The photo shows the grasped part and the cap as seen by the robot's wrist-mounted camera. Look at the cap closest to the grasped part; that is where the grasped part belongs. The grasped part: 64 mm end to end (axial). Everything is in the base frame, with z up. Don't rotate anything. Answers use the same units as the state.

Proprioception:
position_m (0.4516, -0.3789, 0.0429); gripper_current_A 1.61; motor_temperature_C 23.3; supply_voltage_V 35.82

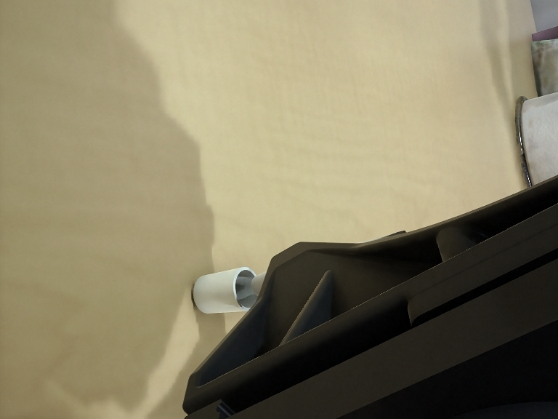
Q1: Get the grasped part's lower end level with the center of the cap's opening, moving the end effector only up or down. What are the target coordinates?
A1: (0.4516, -0.3789, 0.0399)
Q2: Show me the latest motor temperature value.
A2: 23.3 C
